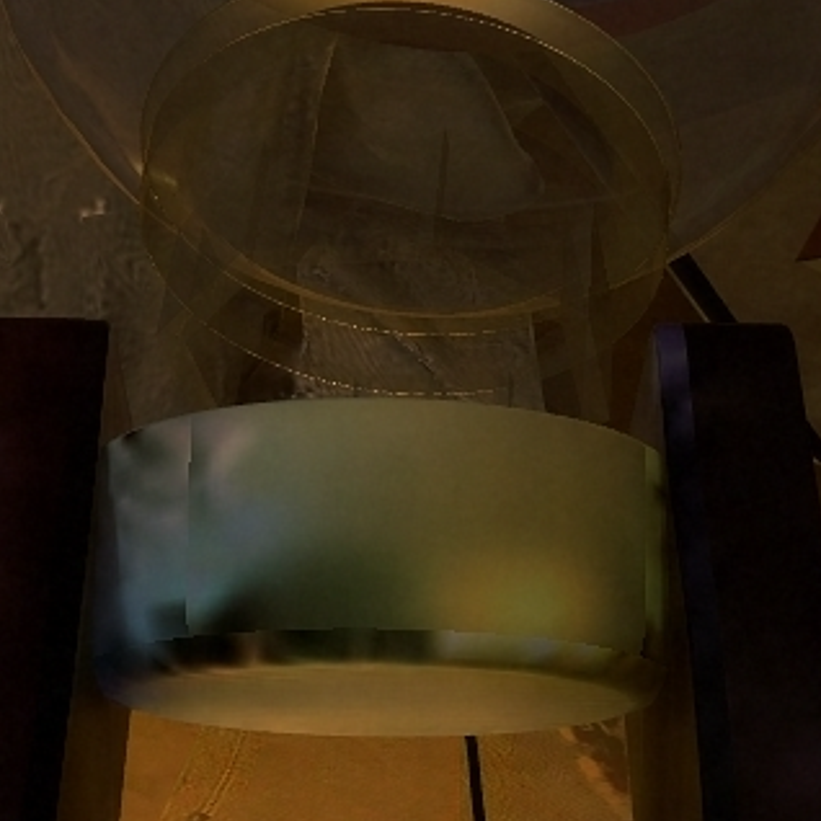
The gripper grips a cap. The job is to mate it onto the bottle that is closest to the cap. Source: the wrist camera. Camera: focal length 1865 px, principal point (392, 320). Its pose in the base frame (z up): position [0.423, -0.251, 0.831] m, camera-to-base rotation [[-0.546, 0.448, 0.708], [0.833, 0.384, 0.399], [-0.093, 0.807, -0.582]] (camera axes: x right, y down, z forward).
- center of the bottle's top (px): (386, 378)
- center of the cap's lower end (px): (381, 481)
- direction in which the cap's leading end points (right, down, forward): [0.01, -0.94, 0.33]
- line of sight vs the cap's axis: 75 degrees
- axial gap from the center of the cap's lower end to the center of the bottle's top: 6 mm
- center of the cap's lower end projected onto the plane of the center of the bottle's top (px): (393, 378)
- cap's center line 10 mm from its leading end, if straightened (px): (360, 664)
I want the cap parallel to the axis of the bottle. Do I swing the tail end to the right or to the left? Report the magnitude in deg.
left, 5 degrees
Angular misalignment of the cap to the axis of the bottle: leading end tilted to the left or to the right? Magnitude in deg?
left, 5 degrees
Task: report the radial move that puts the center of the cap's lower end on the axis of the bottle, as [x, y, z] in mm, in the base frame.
[0.2, -0.3, 0.0]
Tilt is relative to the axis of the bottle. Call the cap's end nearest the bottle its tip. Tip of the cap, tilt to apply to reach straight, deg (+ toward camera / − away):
-16°
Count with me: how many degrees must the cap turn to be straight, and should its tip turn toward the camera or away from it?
16 degrees, away from the camera.
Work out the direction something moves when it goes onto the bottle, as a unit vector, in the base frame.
[0.00, 0.00, -1.00]
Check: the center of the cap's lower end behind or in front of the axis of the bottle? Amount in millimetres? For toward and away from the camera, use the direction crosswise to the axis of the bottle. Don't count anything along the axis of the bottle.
0 mm
